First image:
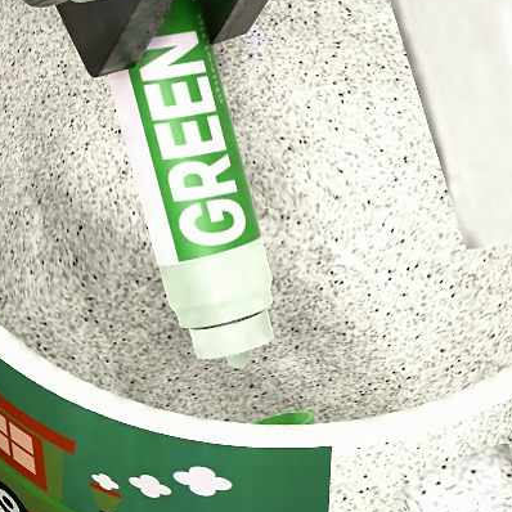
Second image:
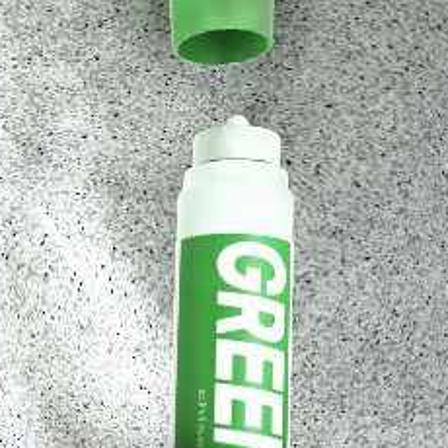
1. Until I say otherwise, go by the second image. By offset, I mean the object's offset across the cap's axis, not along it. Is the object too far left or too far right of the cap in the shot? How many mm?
Right, 1.9 mm
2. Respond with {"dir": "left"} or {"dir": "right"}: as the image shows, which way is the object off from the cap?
{"dir": "right"}
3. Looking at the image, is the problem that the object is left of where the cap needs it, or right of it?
It's right of it.
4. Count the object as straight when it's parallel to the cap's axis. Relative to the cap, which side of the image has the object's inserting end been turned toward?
Right
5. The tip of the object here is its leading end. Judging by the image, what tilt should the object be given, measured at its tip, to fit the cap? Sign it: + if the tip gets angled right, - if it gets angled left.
-3°
